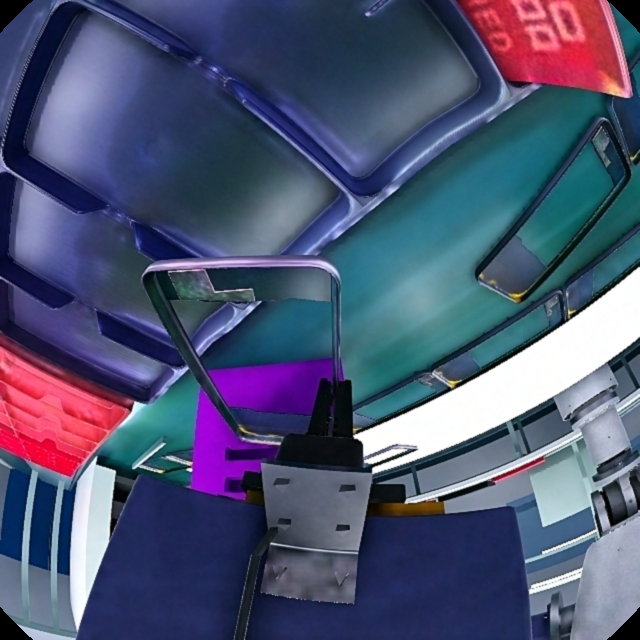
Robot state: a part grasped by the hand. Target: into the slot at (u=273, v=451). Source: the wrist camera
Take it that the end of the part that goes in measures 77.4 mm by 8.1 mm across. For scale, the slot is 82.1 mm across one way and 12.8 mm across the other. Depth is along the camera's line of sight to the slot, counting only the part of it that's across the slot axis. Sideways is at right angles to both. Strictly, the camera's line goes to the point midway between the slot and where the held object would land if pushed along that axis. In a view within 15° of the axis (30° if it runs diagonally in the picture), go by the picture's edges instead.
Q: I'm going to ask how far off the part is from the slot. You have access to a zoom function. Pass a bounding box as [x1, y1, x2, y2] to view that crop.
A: [140, 250, 420, 530]
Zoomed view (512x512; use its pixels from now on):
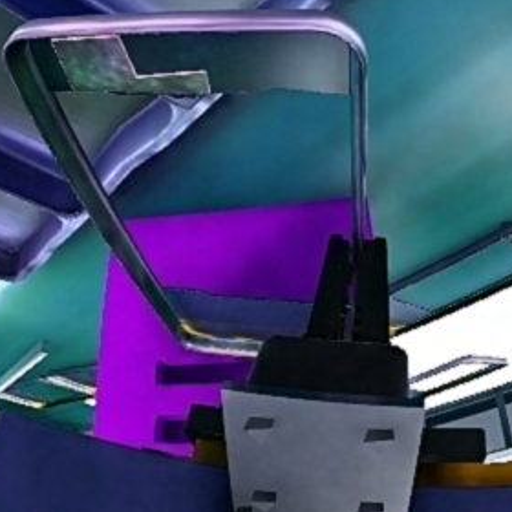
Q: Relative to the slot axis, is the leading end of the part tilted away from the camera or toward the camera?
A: toward
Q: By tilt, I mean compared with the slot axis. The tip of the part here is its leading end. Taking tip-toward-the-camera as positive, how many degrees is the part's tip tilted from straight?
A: 2 degrees
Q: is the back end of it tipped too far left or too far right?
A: right
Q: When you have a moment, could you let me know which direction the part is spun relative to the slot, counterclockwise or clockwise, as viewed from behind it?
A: Clockwise
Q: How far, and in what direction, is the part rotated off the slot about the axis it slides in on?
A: 10 degrees clockwise
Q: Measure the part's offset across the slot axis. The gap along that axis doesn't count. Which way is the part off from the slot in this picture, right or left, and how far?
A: Right, 13.3 mm
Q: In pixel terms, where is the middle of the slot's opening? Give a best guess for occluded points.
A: x=244, y=367
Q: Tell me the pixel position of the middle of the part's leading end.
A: x=270, y=351
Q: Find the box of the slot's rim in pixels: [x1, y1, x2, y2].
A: [155, 346, 338, 385]
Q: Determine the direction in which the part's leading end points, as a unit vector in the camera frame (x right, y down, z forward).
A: [0.04, 0.69, 0.72]
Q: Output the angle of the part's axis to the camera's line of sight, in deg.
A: 22 deg
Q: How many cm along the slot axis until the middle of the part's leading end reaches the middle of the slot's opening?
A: 0.51 cm
